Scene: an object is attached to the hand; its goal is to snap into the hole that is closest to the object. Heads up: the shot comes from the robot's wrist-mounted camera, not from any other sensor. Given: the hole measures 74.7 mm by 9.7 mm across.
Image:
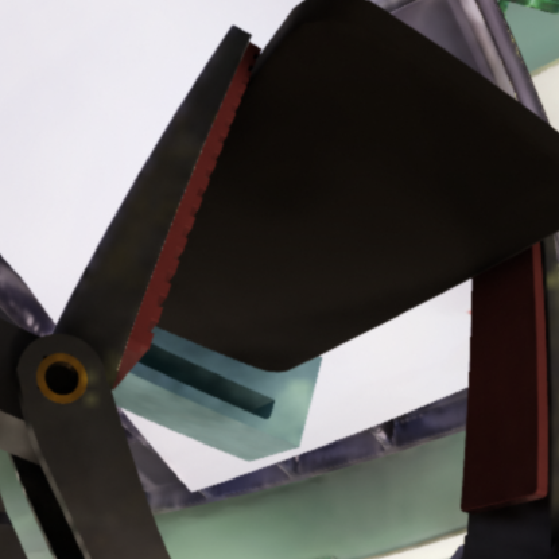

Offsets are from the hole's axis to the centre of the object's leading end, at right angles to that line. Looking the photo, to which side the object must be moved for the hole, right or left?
Right

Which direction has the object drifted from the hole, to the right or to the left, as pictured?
It has drifted to the left.

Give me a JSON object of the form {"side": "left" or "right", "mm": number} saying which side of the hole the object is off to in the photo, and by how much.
{"side": "left", "mm": 6}

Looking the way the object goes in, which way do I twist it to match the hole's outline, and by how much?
Clockwise, 3°

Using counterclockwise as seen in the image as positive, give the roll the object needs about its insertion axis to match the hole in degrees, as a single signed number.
-3

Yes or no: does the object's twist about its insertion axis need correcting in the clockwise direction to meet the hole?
Yes

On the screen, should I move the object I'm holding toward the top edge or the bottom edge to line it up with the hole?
bottom
